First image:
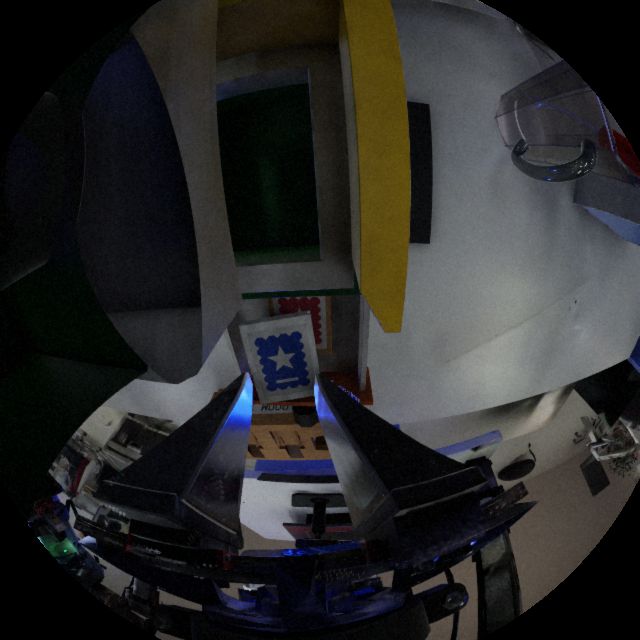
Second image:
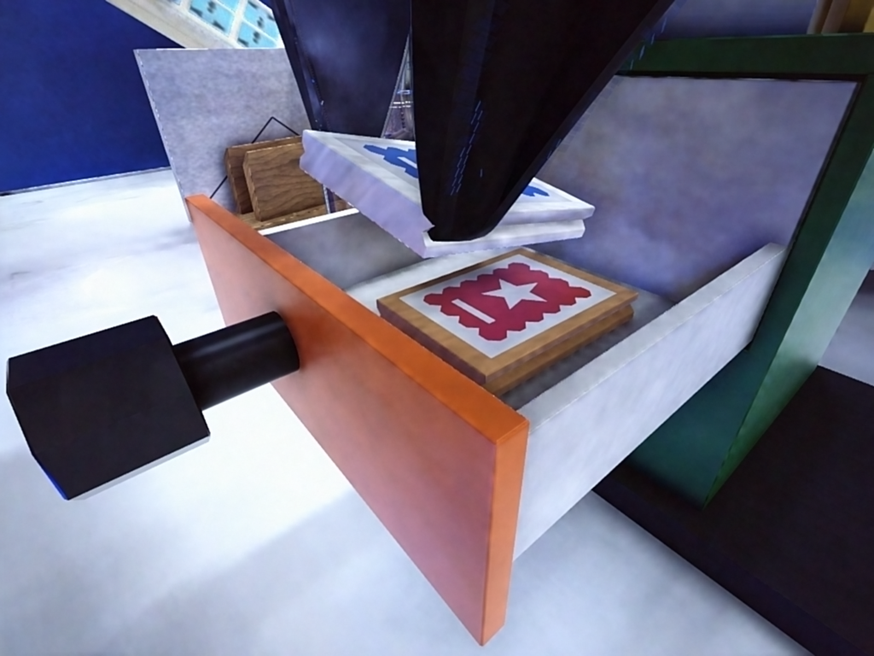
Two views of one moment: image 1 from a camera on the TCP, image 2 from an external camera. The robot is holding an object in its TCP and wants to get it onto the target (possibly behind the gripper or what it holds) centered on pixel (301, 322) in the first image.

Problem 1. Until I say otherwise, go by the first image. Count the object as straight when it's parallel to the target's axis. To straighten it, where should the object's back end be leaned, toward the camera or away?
It should be leaned away from the camera.

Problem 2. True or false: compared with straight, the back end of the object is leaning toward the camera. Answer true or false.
true

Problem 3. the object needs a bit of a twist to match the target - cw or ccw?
cw

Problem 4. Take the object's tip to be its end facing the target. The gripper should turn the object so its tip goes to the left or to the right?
So the tip goes to the right.

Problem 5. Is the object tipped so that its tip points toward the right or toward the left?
Its tip points toward the left.

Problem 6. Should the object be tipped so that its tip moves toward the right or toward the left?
Its tip should move toward the right.

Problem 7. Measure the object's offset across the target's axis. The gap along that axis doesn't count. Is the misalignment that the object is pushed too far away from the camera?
Yes

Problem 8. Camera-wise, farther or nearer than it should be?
Farther

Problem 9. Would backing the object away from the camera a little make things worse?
Yes

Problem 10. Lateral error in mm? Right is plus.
-4 mm

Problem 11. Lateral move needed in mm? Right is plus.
4 mm

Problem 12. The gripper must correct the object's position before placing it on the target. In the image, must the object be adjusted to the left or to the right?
To the right
